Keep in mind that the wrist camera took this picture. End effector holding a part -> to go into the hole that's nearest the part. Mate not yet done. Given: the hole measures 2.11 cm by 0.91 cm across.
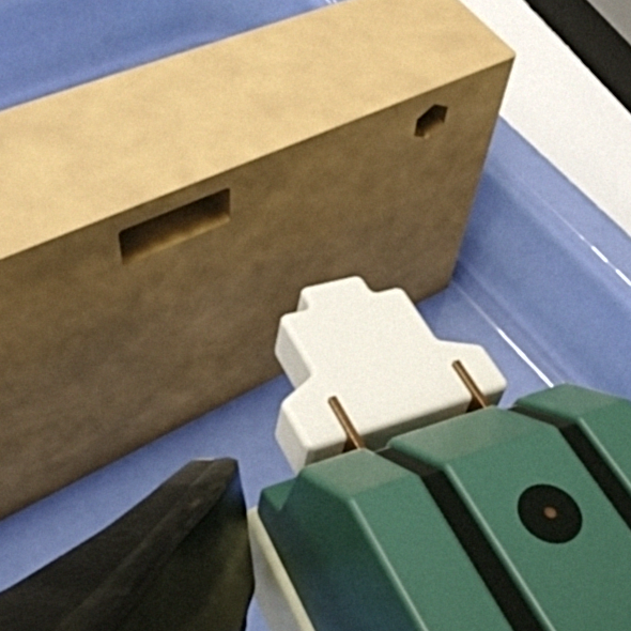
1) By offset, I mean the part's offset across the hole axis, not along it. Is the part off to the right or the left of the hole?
It's off to the right.
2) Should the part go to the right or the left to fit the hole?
It should go to the left.
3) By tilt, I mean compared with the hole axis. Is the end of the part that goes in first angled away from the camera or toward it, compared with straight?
away
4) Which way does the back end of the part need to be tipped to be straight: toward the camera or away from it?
The back end needs to be tipped away from the camera.
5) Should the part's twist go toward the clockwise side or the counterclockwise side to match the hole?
counterclockwise
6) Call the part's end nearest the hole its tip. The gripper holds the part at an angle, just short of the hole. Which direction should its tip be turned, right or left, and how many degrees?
Left, 6 degrees
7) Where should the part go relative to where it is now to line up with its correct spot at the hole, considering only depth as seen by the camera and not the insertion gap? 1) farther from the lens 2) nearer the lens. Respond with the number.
1
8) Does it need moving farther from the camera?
Yes.
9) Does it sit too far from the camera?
No.
